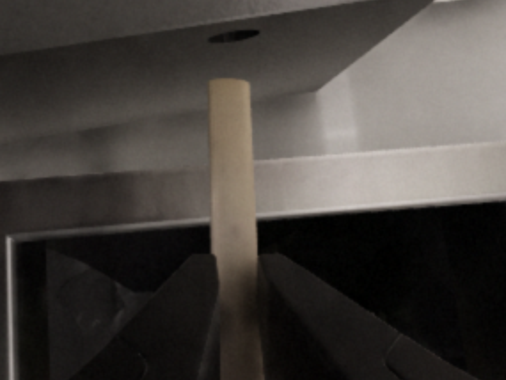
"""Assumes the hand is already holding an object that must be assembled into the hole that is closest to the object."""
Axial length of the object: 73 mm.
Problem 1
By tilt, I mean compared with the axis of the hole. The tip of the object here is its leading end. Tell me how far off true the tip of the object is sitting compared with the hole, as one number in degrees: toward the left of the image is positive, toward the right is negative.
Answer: -9°
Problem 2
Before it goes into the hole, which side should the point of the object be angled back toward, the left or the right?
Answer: It should be angled back toward the left.
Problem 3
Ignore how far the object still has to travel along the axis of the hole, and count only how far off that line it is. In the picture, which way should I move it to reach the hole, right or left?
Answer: right
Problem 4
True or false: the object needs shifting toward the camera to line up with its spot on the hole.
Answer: True
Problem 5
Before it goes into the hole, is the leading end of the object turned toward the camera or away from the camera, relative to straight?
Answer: away
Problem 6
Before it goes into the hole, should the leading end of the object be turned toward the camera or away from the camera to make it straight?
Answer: toward
